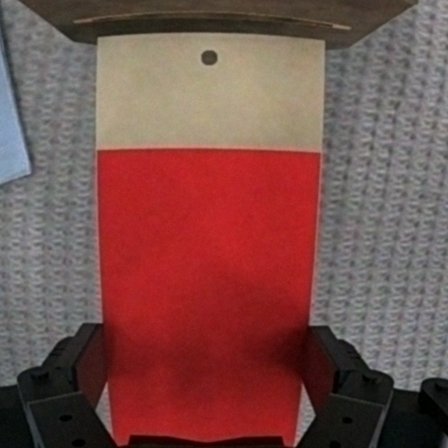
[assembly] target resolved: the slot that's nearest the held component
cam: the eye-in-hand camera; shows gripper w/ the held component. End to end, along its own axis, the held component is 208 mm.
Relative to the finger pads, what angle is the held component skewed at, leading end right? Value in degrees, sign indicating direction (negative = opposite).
0
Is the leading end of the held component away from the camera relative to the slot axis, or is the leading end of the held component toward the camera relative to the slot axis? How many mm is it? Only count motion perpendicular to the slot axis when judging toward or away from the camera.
Away, 2 mm
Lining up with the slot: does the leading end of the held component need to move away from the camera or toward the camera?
Toward
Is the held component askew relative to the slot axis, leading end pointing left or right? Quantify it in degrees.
0°
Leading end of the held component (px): (211, 32)
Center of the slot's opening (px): (212, 15)
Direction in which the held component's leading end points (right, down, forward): [0.02, -0.95, -0.32]
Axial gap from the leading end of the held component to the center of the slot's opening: 5 mm
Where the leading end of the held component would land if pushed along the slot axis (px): (212, 16)
